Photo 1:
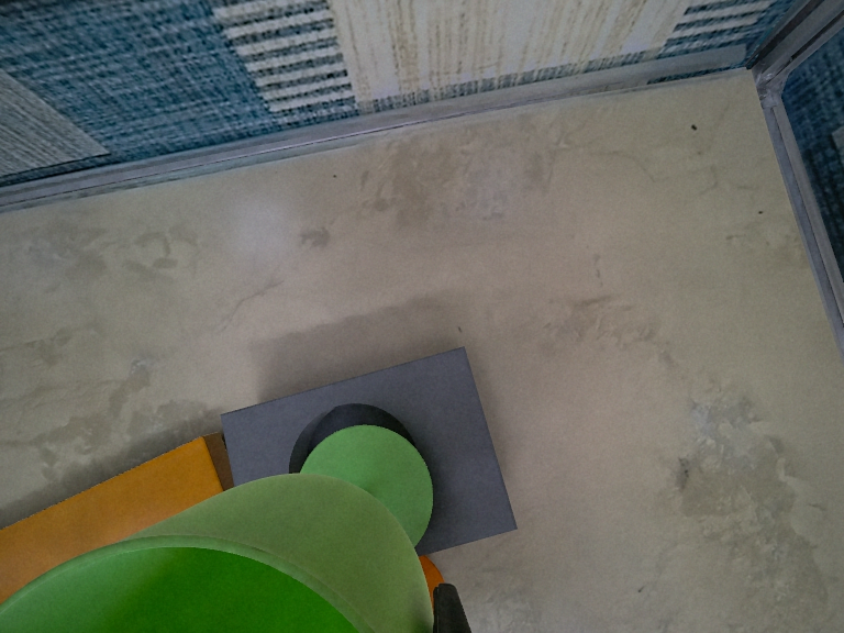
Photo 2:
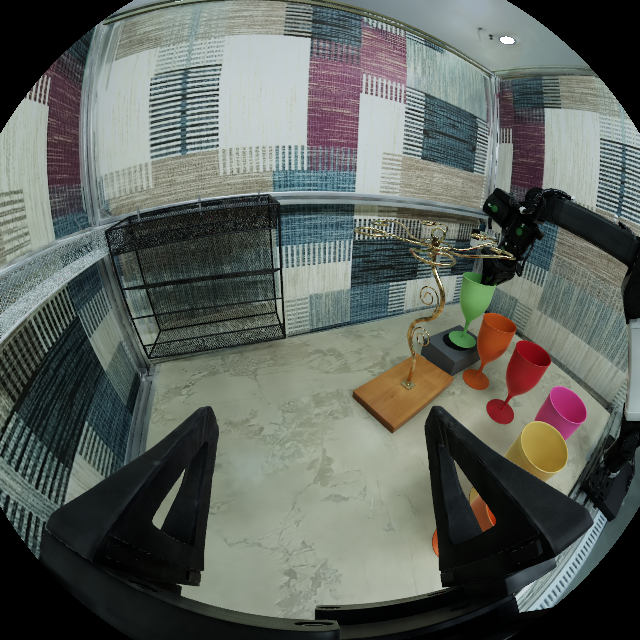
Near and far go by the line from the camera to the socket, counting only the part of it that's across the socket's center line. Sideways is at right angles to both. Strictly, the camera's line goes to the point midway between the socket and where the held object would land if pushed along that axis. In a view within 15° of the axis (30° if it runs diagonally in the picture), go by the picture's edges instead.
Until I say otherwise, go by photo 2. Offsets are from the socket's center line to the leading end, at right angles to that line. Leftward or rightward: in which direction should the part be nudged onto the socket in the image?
Leftward

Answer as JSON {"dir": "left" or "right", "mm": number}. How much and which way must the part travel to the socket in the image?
{"dir": "left", "mm": 12.9}
